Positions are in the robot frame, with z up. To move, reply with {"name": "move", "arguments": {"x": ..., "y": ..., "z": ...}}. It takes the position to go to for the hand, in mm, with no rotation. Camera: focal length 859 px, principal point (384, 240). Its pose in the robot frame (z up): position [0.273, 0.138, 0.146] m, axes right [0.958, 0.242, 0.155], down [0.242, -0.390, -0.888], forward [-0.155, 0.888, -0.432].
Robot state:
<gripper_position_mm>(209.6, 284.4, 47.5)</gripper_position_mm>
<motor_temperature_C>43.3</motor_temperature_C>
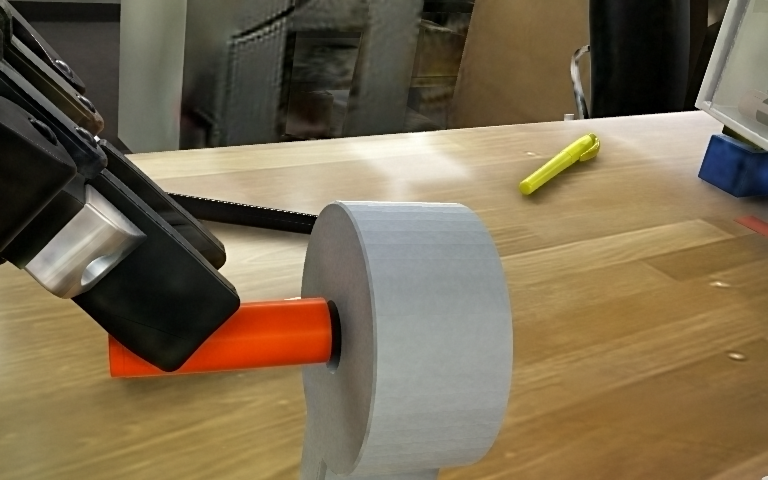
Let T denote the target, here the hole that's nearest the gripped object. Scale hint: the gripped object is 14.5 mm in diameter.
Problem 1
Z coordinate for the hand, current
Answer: 47.5 mm
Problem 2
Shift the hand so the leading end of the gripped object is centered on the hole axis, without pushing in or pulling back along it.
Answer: {"name": "move", "arguments": {"x": 206.7, "y": 289.2, "z": 41.9}}
